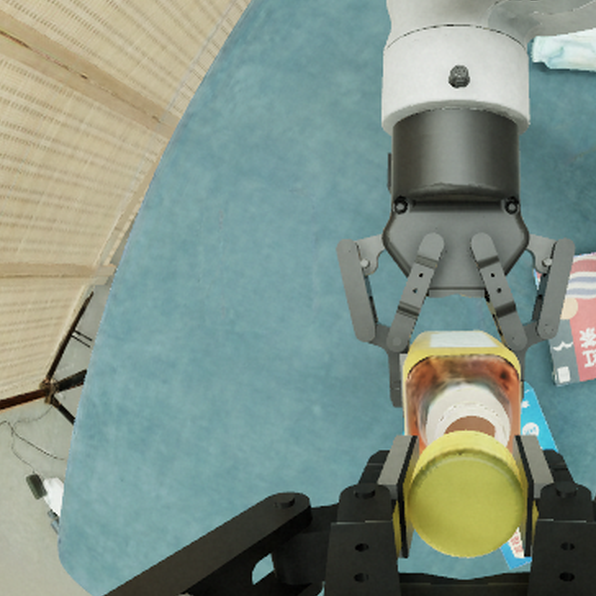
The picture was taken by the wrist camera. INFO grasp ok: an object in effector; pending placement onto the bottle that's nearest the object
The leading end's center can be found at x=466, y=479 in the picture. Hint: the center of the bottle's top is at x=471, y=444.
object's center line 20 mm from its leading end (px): x=466, y=506
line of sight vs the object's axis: 20°
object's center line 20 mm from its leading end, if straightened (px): x=470, y=506
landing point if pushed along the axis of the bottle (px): x=460, y=445
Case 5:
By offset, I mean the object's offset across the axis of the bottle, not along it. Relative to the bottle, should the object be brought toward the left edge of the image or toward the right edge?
It should be brought toward the right edge.
